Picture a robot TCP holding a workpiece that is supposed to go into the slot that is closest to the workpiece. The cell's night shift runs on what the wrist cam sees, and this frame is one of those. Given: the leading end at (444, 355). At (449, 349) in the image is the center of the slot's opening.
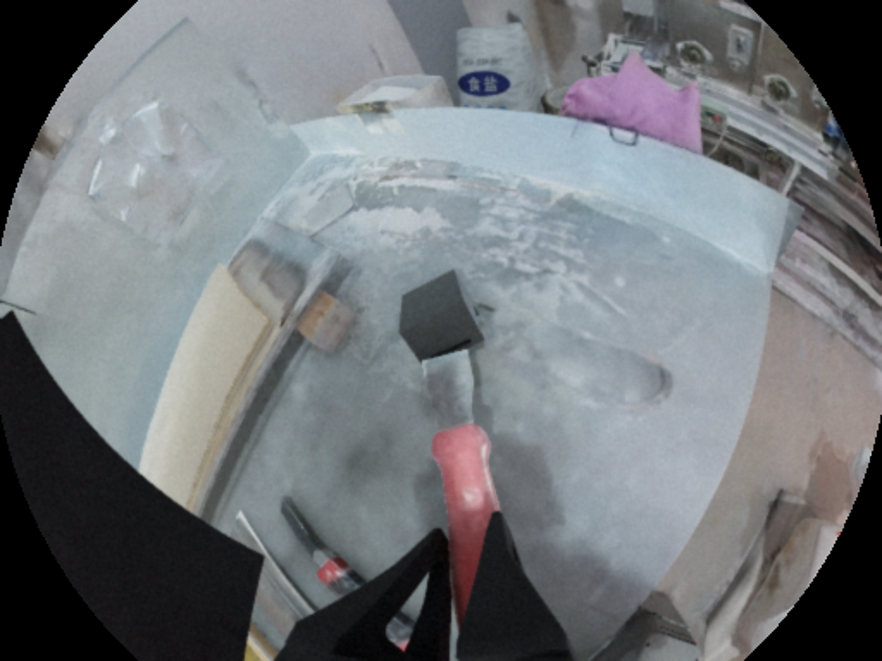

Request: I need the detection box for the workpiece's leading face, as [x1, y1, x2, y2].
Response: [422, 348, 466, 361]
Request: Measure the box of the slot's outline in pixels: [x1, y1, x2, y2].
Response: [429, 339, 470, 360]
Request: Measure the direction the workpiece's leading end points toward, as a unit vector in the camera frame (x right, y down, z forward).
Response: [-0.12, -0.65, 0.75]
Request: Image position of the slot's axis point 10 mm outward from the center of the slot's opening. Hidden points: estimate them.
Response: (451, 358)
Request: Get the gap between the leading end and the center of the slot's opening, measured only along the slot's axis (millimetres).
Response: 14.1 mm
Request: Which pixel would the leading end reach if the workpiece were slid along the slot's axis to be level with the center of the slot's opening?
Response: (442, 343)
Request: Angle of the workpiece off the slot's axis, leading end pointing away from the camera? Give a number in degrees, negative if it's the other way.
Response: -10
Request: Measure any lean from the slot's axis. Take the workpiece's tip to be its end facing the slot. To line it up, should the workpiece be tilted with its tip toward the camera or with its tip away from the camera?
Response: Tilt it 10° with its tip away from the camera.
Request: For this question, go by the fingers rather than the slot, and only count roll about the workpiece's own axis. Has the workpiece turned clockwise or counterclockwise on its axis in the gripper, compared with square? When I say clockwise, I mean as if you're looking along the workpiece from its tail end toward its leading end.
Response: Clockwise
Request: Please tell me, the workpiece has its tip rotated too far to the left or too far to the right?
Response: Too far to the left.
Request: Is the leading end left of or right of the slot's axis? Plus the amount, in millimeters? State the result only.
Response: Left, 4.0 mm
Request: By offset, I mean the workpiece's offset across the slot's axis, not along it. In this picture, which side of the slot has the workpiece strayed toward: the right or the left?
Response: It has strayed toward the left.
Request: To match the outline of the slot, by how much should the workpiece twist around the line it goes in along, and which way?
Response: Anticlockwise, 11°.
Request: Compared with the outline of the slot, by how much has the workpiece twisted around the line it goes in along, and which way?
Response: Clockwise, 11°.
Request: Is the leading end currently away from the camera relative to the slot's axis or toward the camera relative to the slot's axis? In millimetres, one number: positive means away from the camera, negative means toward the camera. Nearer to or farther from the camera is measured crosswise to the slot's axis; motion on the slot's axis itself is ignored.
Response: -6.4
